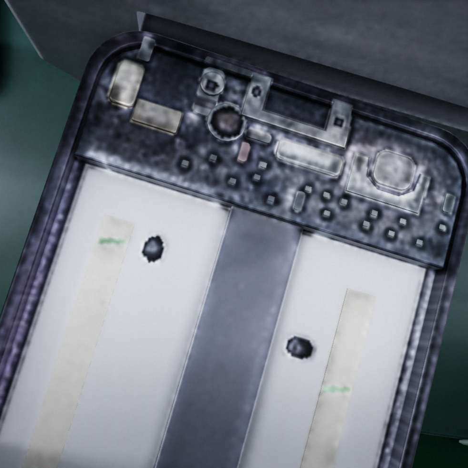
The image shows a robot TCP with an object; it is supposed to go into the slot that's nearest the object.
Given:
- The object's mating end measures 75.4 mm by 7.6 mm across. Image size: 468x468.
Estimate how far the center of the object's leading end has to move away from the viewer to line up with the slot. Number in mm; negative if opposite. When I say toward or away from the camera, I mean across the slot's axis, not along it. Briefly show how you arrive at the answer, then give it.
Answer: Leading end at (296, 88), slot at (337, 81)
Gap along the axis ≈ 3.8 mm
Pushed straight in, it lands at (301, 69)
Its miss has a component of 4.5 px toward the viewer
Scale that way ≈ 2.1 px/mm
Offset = 4.5 / 2.1 = 2.1 mm
=> +2.1
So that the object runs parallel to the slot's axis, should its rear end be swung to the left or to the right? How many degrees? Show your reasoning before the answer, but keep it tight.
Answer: Leading end at (296, 88)
50 mm back along its center line: (222, 344)
If it were straight, that would be at (231, 345)
The difference has a component of 8.2 px to the left
At about 5.51 px/mm, that's 8.2 / 5.51 = 1.5 mm
Its rear end leans asin(1.5 / 50) = 2° that way, so its leading end points to the right
=> right, 2°
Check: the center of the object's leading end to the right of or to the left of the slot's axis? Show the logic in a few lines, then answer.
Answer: Leading end at (296, 88), slot at (337, 81)
Gap along the axis ≈ 3.8 mm
Pushed straight in, it lands at (301, 69)
Its miss has a component of 38.0 px to the left
Scale that way ≈ 5.24 px/mm
Offset = 38.0 / 5.24 = 7.3 mm
=> left
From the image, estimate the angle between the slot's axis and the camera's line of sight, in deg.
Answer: 68°
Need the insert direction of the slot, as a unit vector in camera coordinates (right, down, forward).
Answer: [0.25, -0.97, 0.07]
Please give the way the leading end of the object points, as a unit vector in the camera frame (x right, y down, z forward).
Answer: [0.28, -0.95, 0.12]
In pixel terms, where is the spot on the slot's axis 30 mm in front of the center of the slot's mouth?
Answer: (300, 231)
